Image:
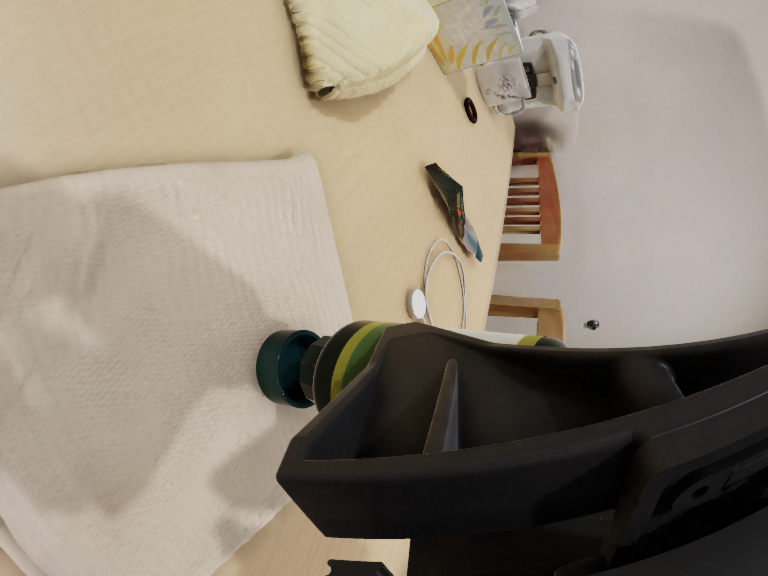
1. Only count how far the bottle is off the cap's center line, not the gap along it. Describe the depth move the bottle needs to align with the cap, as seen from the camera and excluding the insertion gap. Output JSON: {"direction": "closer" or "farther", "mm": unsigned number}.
{"direction": "farther", "mm": 2.2}
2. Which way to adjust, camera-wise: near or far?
Far.
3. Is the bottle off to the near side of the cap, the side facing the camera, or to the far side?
near
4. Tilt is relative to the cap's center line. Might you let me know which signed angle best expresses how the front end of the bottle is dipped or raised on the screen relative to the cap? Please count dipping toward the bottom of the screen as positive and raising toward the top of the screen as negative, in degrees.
-7°
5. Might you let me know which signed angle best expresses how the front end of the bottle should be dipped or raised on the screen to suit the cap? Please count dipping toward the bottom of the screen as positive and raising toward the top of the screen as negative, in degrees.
+7°
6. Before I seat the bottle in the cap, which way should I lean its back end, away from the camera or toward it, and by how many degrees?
Away from the camera, by 8 degrees.
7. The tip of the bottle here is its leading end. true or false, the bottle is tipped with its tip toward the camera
false
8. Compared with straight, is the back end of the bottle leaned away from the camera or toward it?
Toward the camera
